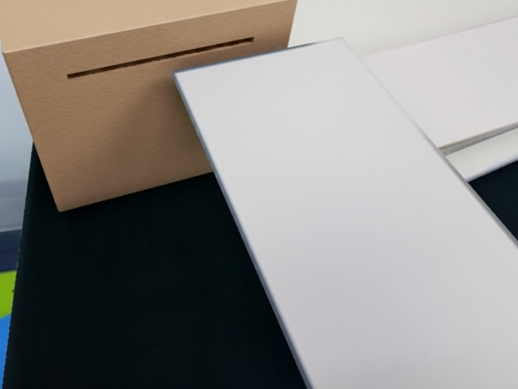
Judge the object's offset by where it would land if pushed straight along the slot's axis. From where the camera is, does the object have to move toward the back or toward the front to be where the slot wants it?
front
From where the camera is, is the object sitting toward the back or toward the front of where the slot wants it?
back
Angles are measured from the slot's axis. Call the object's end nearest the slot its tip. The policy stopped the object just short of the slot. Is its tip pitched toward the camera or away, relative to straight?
Its tip is pitched away from the camera.
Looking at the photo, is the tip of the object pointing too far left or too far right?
It's pointing too far left.
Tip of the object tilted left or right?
Left
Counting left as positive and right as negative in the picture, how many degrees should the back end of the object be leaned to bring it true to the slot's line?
3°
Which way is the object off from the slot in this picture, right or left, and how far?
Right, 24.5 mm
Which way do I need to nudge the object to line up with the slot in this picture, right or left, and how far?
Left, 24.5 mm
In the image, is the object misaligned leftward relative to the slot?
No
